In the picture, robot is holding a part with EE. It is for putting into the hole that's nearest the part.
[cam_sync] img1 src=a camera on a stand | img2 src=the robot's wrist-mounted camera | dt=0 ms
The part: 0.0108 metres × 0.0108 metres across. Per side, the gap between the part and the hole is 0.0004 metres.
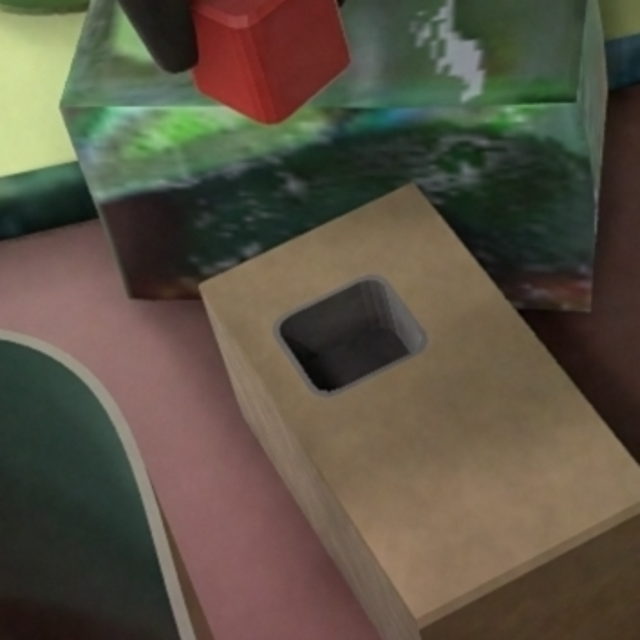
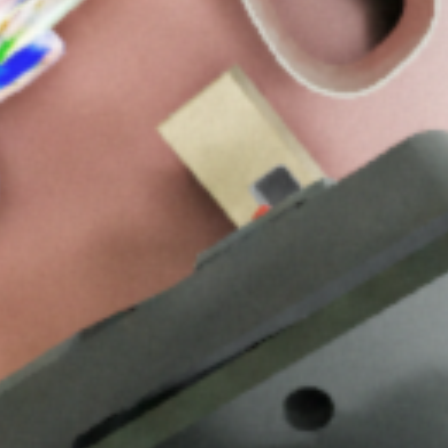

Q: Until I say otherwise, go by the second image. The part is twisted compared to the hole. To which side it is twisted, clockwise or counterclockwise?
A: Counterclockwise

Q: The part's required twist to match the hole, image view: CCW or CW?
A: CW
